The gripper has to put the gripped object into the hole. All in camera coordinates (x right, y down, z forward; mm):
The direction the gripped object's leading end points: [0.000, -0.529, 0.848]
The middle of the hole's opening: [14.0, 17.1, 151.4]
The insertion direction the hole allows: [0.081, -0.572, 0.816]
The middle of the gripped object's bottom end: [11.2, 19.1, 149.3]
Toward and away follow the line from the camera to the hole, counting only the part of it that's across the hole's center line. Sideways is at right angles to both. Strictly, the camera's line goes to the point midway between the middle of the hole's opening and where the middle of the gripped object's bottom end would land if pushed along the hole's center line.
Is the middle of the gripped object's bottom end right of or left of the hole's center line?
Left

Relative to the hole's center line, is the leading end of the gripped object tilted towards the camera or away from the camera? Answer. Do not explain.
Away

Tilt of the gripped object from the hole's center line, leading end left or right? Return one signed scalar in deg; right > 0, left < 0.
-4.7

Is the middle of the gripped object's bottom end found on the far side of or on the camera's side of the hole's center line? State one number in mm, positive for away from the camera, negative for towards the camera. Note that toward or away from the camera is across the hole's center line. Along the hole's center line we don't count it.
0.4
